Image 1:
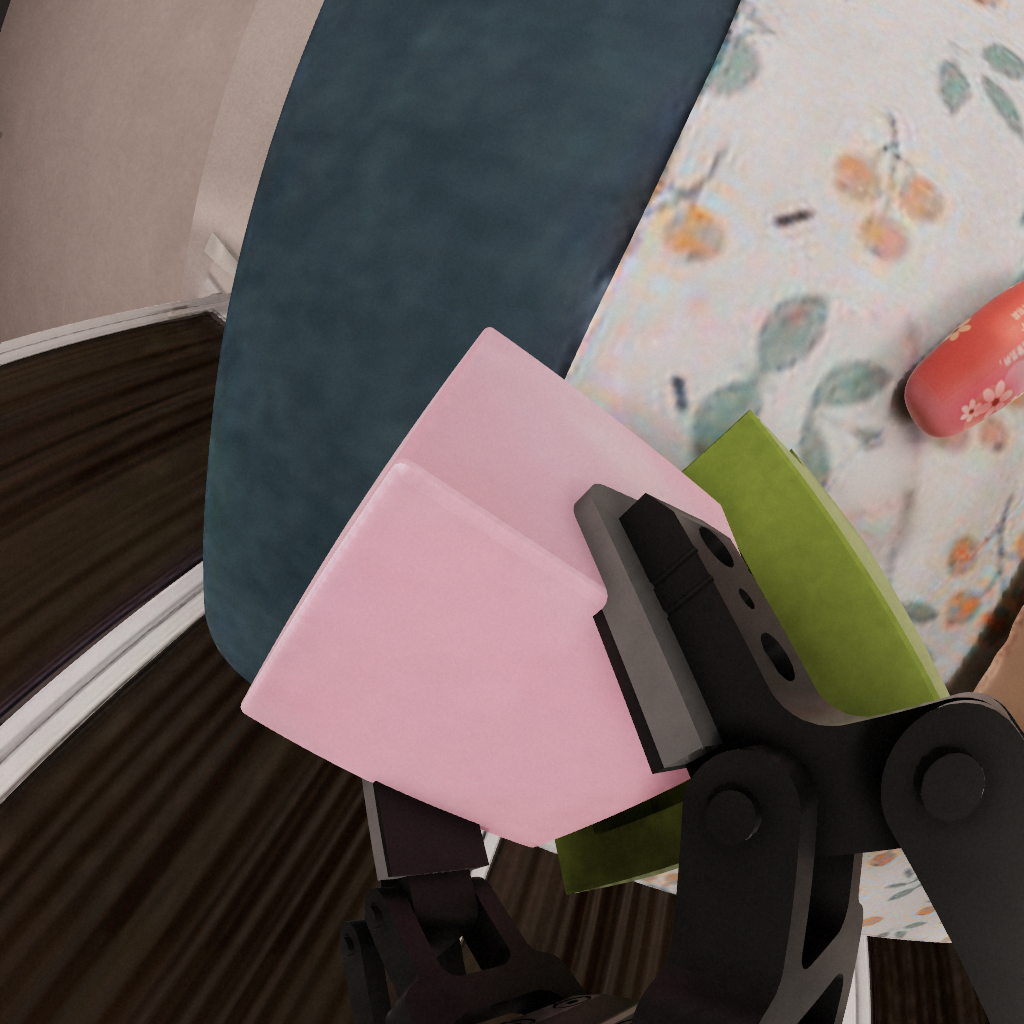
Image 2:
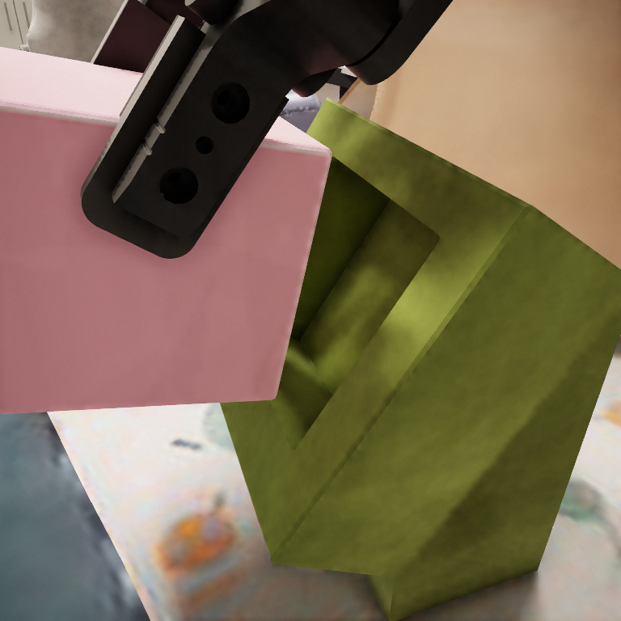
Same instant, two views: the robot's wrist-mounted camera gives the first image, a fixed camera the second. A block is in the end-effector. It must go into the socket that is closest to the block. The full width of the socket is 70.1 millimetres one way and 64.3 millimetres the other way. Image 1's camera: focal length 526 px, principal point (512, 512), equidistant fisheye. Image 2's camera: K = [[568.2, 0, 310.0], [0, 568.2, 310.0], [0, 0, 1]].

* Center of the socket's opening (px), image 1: (661, 681)
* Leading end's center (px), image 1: (636, 679)
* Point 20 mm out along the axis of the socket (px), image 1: (612, 670)
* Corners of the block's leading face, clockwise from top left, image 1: (550, 653), (722, 504), (799, 720), (532, 850)
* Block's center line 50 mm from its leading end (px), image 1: (445, 567)
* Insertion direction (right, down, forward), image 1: [0.77, 0.35, 0.54]
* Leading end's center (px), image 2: (256, 232)
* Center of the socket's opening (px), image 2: (312, 284)
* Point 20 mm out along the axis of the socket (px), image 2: (253, 258)
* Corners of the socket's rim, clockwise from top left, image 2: (328, 152), (441, 237), (292, 453), (231, 314)
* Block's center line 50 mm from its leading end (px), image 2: (55, 219)
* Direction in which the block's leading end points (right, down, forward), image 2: [0.90, 0.00, 0.44]
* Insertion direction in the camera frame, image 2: [0.79, 0.33, 0.52]
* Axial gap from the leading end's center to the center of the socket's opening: 20 mm
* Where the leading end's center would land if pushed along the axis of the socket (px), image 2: (315, 260)
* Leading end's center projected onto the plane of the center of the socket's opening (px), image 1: (685, 688)
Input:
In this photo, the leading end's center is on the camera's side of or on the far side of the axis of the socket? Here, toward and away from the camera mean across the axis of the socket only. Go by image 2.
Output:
Far side
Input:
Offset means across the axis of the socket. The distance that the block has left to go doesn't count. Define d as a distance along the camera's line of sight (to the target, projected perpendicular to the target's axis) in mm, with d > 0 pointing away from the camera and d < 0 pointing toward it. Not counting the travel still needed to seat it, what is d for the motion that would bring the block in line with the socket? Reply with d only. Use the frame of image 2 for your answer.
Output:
-4
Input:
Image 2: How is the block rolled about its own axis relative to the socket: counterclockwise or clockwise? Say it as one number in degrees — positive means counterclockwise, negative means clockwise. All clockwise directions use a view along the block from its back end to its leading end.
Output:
1
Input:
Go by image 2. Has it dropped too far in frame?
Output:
No
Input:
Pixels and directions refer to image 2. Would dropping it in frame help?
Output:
Yes
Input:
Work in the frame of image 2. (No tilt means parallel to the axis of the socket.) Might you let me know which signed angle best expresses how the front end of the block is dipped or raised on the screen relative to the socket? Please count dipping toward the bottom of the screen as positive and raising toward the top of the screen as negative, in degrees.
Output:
-20°
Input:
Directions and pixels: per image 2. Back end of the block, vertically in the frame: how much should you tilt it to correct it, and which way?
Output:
20°, up
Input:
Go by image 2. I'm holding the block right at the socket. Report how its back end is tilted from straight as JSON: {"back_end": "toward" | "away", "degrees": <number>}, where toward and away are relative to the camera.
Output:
{"back_end": "away", "degrees": 2}
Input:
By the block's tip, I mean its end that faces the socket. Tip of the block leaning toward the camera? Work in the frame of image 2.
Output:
Yes
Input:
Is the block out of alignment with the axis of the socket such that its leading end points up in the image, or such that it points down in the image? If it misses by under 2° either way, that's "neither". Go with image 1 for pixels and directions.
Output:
Down
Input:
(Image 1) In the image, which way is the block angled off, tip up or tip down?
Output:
Tip down
